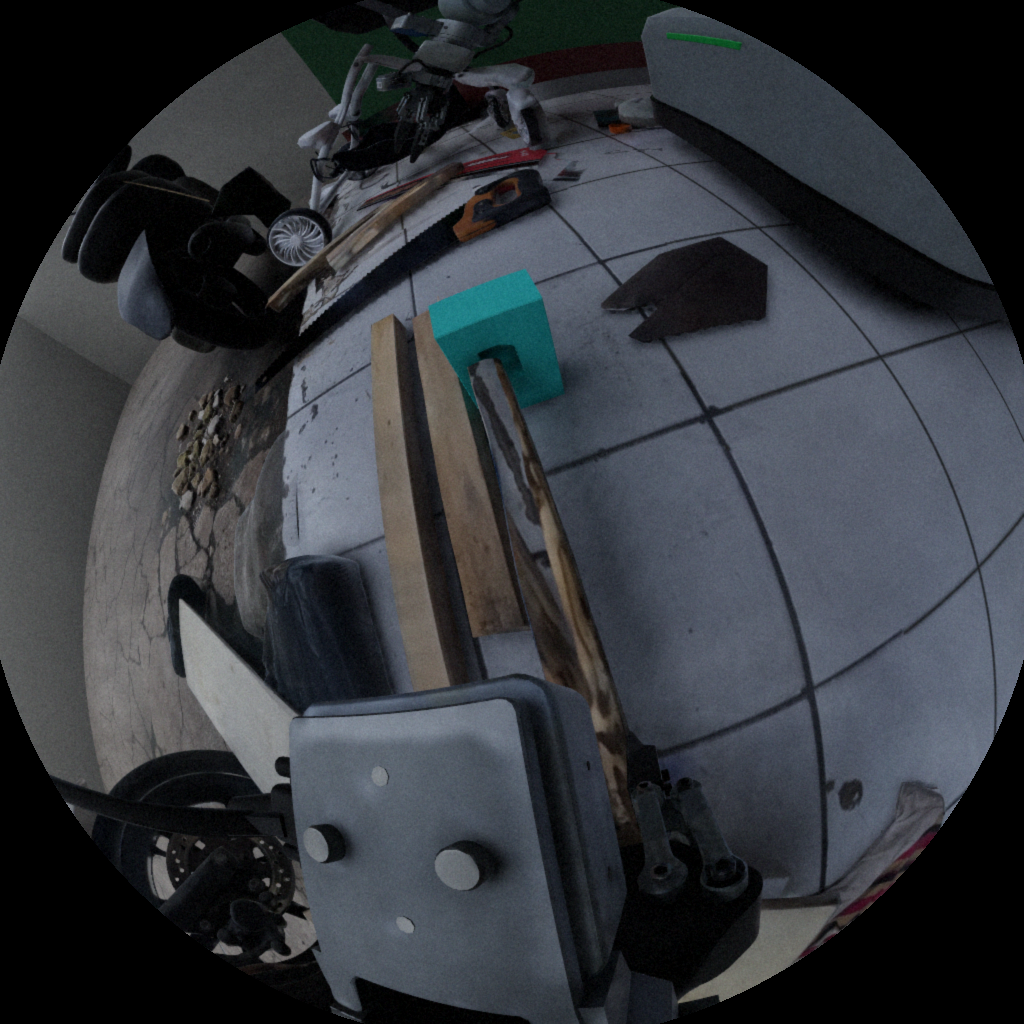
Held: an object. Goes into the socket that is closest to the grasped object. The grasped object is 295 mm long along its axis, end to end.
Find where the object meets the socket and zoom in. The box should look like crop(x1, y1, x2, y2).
crop(370, 340, 640, 610)
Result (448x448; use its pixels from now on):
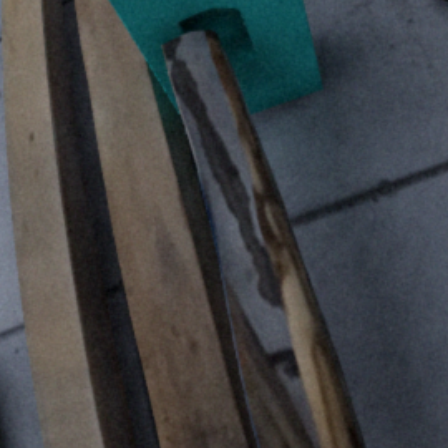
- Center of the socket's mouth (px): (218, 41)
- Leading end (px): (198, 58)
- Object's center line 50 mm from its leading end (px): (232, 166)
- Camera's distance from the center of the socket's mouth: 24.0 cm
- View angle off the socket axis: 47 deg
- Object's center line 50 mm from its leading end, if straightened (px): (230, 163)
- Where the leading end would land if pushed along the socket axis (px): (195, 49)

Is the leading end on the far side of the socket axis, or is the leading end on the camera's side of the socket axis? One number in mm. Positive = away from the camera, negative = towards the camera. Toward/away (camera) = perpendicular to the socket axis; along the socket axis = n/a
0

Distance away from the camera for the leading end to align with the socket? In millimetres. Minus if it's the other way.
0

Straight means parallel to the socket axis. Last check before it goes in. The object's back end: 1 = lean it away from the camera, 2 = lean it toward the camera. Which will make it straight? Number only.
2

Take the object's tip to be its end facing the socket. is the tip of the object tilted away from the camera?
no

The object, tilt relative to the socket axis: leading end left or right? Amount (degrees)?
0 deg

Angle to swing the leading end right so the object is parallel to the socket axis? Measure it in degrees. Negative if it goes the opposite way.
0

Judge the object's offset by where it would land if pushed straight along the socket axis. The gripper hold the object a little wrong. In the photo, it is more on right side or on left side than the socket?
Left side

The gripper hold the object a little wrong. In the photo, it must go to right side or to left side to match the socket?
Right side
